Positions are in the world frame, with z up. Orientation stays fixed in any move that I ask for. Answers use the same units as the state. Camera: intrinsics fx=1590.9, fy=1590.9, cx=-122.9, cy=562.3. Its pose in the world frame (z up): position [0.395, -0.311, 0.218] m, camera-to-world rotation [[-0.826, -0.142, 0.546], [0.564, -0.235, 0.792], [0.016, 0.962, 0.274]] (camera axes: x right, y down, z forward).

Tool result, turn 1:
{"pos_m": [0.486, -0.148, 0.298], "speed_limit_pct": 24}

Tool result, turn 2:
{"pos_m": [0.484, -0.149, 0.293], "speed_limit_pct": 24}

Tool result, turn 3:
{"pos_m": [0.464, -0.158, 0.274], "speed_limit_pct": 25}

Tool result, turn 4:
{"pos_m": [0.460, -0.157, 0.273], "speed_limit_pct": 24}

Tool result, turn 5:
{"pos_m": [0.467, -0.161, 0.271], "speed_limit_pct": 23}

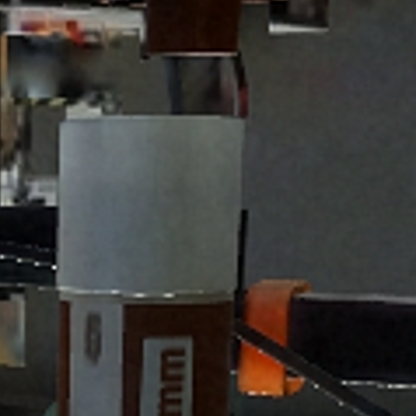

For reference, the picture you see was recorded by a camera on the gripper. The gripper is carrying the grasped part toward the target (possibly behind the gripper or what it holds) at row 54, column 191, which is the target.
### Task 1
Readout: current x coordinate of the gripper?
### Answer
0.467
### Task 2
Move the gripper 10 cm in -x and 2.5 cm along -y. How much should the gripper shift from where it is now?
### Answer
[-0.100, -0.025, 0.000]
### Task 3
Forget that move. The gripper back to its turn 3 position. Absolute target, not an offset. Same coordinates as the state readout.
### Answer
[0.464, -0.158, 0.274]
